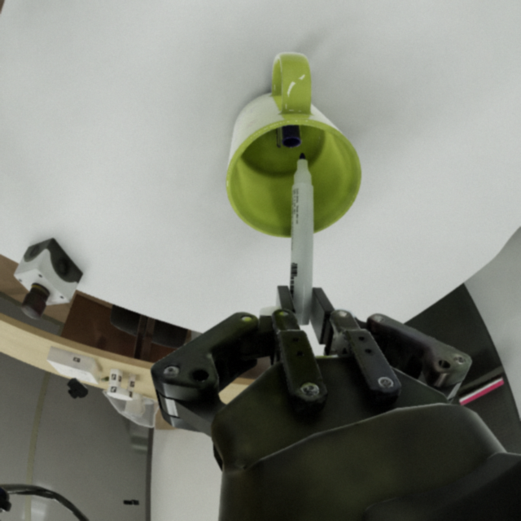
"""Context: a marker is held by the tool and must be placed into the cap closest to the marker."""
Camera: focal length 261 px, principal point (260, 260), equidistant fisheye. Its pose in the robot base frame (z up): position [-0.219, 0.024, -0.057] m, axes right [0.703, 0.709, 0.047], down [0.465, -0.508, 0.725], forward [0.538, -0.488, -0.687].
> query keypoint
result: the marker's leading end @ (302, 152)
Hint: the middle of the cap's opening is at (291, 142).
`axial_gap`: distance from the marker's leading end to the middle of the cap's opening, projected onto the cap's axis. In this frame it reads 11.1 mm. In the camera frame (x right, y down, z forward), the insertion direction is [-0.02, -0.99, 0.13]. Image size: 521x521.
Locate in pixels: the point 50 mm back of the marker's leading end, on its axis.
(302, 216)
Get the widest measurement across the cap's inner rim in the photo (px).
17 px
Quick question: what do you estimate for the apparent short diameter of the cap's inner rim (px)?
9 px
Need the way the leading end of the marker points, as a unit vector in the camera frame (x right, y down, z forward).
[0.05, -0.99, 0.14]
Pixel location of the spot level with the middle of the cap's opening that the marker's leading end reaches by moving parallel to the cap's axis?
(301, 140)
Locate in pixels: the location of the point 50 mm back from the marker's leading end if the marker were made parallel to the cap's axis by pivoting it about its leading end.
(307, 216)
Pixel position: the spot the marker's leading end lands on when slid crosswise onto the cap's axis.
(292, 154)
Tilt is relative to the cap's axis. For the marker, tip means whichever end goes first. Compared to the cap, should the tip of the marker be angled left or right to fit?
Left.
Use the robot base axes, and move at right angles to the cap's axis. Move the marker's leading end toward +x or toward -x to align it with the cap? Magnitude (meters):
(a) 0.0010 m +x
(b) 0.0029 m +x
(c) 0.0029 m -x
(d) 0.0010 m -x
c
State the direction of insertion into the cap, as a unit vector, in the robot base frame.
[-0.40, 0.42, -0.81]
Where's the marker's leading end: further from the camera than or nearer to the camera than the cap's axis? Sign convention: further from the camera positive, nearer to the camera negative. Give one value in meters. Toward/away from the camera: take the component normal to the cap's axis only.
-0.0019
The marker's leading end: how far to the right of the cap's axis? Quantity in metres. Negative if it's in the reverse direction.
+0.0072
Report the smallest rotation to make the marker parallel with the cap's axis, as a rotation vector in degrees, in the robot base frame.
[-2, 2, 2]
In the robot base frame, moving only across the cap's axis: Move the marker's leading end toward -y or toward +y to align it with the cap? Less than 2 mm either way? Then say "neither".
-y
